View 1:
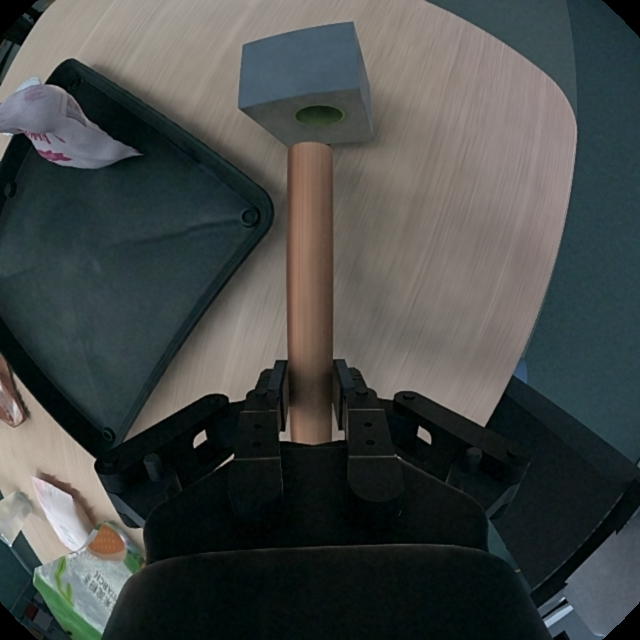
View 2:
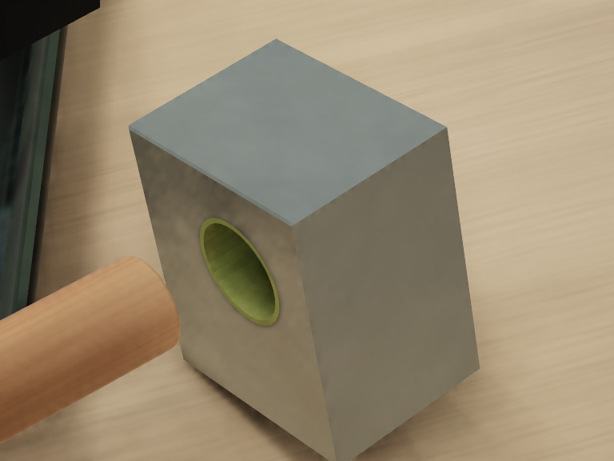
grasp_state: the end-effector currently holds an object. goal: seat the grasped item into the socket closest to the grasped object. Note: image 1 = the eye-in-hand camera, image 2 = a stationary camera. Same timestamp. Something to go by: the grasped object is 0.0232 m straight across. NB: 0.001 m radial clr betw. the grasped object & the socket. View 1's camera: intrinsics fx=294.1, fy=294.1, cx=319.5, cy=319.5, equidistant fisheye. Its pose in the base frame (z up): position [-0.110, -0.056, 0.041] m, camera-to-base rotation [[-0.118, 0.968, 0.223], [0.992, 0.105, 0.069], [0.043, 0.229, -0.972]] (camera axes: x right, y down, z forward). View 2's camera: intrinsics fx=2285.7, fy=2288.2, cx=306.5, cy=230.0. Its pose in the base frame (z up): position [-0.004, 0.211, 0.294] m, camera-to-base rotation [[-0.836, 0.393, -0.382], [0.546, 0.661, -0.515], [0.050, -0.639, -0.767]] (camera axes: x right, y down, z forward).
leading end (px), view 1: (310, 150)
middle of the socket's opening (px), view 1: (319, 115)
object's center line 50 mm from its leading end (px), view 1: (309, 242)
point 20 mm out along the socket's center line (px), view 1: (319, 148)
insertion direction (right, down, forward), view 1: [-0.02, -0.97, -0.23]
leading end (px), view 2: (150, 300)
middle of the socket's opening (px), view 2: (239, 272)
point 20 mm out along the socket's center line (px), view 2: (170, 316)
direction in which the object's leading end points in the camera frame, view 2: [0.76, -0.41, 0.50]
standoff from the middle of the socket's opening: 21.6 mm
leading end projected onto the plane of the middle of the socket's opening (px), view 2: (225, 253)
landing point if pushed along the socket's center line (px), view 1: (309, 114)
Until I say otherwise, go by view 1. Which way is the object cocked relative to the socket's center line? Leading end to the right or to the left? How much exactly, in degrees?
right, 1°
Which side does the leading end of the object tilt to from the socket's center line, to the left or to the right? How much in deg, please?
right, 1°
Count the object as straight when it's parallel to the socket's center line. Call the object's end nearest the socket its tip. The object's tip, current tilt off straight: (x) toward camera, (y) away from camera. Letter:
y
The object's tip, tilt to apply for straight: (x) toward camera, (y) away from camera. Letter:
x
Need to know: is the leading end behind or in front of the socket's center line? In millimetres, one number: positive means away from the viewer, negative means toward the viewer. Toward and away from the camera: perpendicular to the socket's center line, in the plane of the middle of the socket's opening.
-1.9
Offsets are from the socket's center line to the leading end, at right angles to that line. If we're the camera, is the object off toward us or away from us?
toward us
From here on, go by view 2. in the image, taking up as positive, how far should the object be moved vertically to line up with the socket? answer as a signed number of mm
-5.2 mm
